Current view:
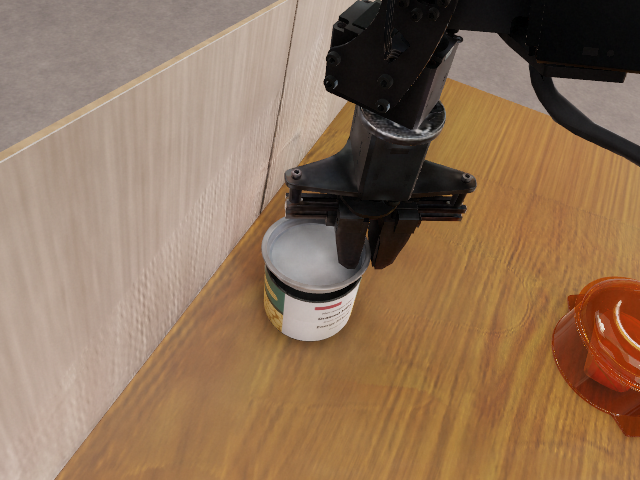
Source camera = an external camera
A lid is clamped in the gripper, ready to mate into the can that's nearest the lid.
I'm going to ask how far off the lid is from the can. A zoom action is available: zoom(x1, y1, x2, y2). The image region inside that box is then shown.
zoom(240, 160, 420, 340)
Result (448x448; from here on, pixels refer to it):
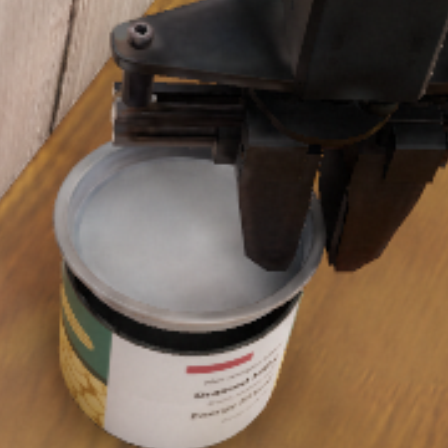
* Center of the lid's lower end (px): (188, 240)
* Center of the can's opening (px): (186, 247)
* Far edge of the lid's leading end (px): (202, 161)
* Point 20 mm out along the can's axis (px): (194, 202)
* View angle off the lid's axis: 44 deg
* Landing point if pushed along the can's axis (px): (183, 271)
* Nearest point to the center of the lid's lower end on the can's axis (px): (191, 217)
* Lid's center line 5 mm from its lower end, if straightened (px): (190, 229)
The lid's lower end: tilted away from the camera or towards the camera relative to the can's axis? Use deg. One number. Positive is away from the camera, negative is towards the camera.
-8
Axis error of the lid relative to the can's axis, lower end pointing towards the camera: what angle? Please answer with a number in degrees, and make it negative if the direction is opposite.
8
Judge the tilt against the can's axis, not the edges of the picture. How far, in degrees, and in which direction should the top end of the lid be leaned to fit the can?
2° to the right
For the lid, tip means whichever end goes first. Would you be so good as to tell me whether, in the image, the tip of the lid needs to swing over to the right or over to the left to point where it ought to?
It needs to swing 2° over to the left.
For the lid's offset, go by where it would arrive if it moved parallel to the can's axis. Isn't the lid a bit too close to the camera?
Yes
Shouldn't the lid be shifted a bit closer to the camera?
No
